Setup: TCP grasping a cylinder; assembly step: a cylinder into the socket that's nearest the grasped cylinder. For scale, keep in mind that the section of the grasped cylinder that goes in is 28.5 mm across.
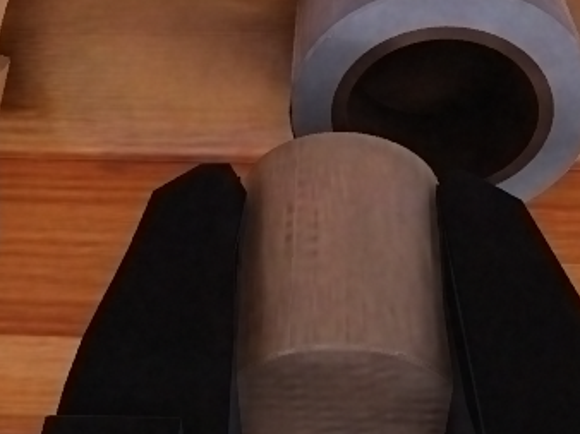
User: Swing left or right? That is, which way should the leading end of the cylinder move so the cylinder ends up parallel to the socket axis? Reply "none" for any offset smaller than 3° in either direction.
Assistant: none

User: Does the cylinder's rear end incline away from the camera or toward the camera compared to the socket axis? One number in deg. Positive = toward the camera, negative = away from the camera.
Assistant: -5.4

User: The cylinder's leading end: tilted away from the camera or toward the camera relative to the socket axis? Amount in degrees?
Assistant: 5.4° toward
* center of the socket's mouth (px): (441, 117)
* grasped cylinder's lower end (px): (340, 197)
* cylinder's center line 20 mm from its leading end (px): (341, 327)
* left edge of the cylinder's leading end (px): (242, 201)
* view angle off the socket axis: 41.0°
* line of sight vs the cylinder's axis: 51.0°
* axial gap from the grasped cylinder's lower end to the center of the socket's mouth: 17.2 mm
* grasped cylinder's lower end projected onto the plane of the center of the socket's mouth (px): (340, 117)
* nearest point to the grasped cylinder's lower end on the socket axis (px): (453, 198)
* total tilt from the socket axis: 5.4°
